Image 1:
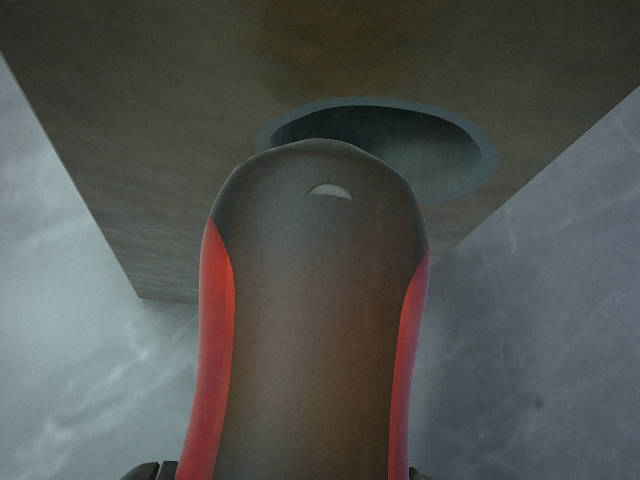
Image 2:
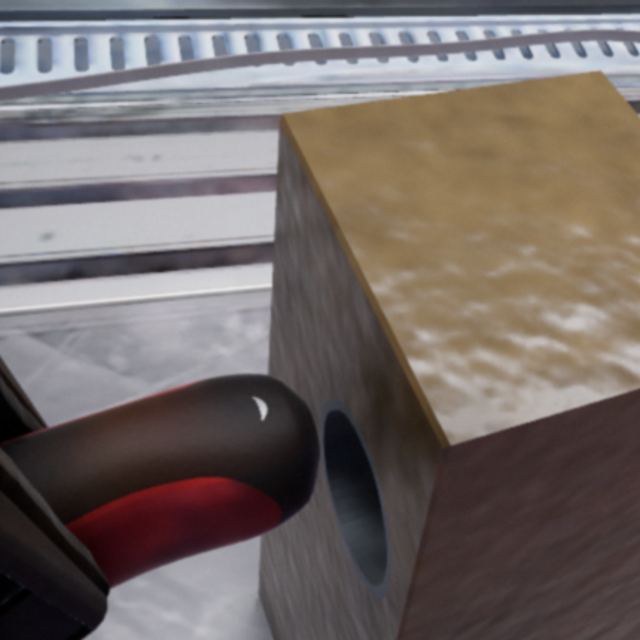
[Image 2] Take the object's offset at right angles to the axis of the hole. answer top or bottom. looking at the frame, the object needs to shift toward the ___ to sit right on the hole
bottom
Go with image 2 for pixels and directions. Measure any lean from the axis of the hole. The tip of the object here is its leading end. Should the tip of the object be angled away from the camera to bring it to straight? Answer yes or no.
yes
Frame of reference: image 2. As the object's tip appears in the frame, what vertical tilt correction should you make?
Tip tilted down
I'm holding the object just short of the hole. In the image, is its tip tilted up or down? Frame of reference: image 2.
Up
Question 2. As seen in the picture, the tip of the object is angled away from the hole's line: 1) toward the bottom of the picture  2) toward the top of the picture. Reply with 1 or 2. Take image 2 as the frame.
2
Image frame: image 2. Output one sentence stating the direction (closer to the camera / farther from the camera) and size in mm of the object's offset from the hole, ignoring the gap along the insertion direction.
The object is 4.0 mm closer to the camera.
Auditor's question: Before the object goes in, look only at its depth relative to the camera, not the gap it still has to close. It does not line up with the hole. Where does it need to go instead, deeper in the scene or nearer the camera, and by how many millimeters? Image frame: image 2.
Deeper in the scene, 4.0 mm
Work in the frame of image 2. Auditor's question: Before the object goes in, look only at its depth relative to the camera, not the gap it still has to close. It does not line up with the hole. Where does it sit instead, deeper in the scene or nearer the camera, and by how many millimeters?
Nearer the camera, 4.0 mm
